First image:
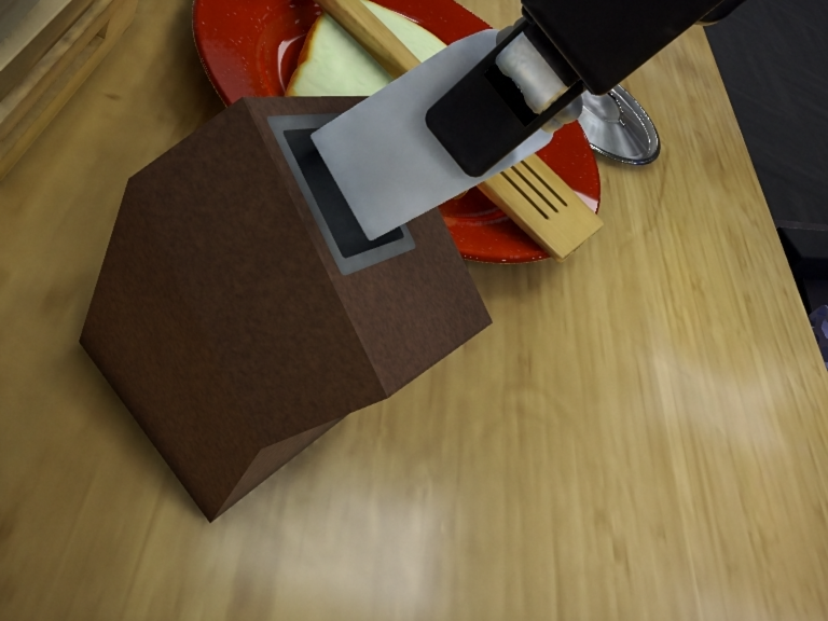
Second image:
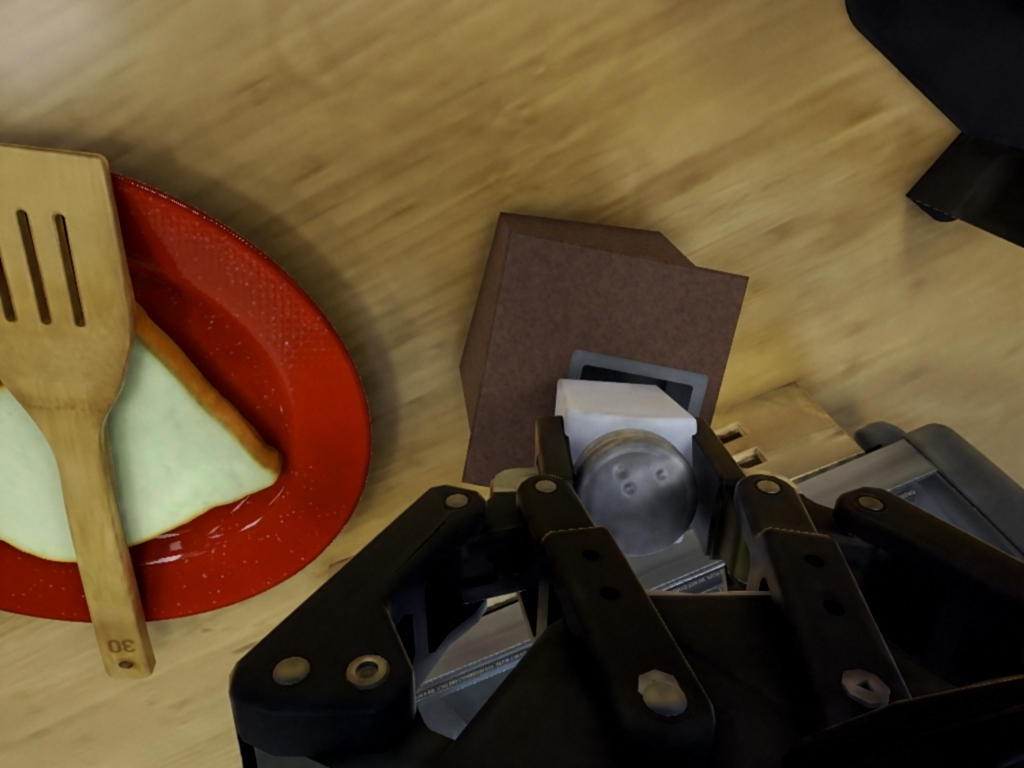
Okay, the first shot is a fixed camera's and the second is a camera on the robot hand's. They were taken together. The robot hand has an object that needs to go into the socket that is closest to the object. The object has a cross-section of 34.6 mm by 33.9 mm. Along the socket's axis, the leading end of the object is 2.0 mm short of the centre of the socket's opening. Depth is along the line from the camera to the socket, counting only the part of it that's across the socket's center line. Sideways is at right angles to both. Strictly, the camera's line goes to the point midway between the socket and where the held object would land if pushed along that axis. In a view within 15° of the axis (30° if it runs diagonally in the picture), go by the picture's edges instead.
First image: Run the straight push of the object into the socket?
No. Twist the object 7.3 degrees clockwise, as seen from its back end. Shift the object 8.0 mm toward the viewer. Then push it straight in.
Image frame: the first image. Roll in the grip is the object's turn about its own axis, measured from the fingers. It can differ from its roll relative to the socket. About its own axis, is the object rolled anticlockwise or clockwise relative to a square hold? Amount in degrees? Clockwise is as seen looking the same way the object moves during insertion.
Clockwise, 2.4 degrees
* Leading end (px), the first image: [363, 177]
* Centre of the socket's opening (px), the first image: [347, 187]
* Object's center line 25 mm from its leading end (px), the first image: [429, 138]
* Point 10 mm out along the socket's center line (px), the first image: [373, 172]
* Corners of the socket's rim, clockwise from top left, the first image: [281, 130], [351, 125], [405, 237], [343, 259]
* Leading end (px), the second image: [603, 431]
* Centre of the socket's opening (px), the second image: [625, 429]
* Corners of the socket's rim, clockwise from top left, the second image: [583, 363], [693, 385], [666, 493], [559, 472]
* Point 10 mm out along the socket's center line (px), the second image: [630, 437]
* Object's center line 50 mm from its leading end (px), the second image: [625, 477]
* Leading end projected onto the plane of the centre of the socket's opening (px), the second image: [602, 429]
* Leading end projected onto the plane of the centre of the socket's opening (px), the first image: [358, 180]
